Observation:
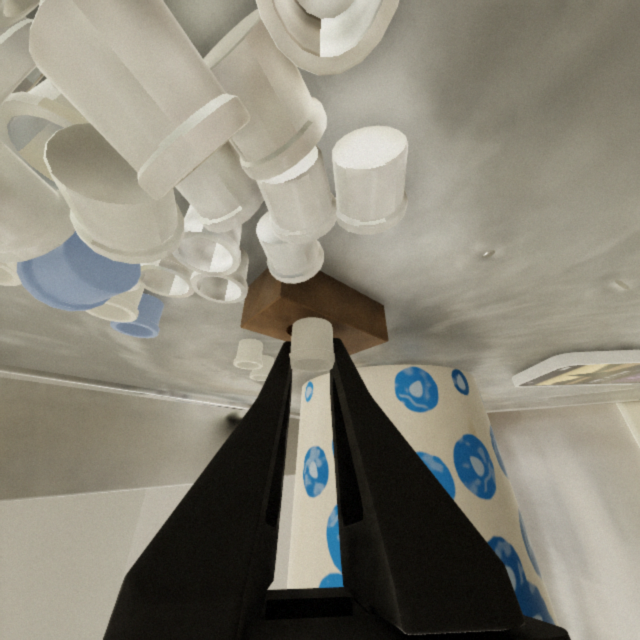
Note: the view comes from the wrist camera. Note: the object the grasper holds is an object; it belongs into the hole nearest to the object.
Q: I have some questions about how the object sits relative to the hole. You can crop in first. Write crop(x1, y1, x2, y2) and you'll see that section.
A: crop(260, 270, 380, 390)
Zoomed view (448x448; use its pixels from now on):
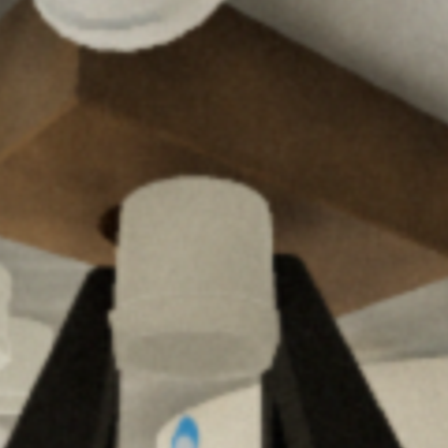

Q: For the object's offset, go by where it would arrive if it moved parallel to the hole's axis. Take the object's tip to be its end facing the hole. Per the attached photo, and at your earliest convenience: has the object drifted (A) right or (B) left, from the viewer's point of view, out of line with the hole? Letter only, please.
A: A

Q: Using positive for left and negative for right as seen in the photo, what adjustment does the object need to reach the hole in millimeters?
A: +2.6 mm

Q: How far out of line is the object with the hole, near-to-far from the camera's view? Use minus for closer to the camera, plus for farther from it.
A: -9.0 mm

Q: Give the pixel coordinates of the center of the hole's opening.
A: (172, 229)

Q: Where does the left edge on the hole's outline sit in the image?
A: (97, 227)

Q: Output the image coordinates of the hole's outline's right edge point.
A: (247, 230)

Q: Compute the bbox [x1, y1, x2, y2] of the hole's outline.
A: [99, 195, 246, 258]

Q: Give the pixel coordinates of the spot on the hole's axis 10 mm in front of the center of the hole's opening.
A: (170, 306)

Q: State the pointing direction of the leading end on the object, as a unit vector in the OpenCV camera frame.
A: [-0.01, -0.88, 0.47]

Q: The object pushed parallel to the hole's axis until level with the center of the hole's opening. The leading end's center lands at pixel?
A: (195, 195)
